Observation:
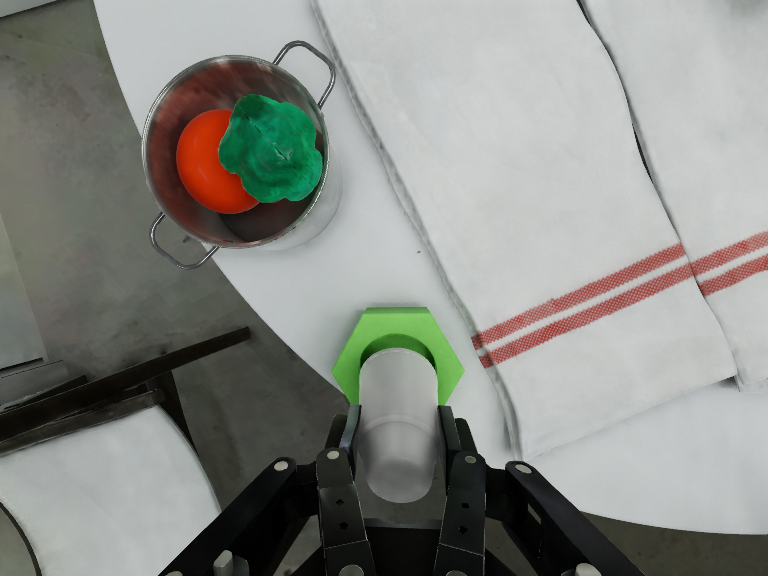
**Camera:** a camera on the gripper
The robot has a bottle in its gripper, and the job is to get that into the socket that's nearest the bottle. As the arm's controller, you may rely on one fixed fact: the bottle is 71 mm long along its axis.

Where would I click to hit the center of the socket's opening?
(397, 371)
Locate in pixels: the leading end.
(398, 381)
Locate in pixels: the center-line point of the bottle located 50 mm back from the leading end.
(399, 441)
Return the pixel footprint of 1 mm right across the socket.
1.7
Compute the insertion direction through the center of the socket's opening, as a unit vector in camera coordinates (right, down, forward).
[0.03, -0.07, 1.00]
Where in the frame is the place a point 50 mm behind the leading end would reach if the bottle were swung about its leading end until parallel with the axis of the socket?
(399, 415)
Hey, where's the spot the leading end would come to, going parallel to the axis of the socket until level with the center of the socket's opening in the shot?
(398, 377)
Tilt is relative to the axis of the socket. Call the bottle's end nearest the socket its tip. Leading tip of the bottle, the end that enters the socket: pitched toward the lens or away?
Toward the lens
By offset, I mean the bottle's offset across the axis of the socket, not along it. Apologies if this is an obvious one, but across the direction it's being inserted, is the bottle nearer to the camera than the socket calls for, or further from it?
further
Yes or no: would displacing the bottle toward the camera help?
Yes
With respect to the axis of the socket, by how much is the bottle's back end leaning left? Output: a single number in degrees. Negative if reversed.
1
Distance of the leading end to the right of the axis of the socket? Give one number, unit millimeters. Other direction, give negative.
0
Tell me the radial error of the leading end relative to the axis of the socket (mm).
4 mm
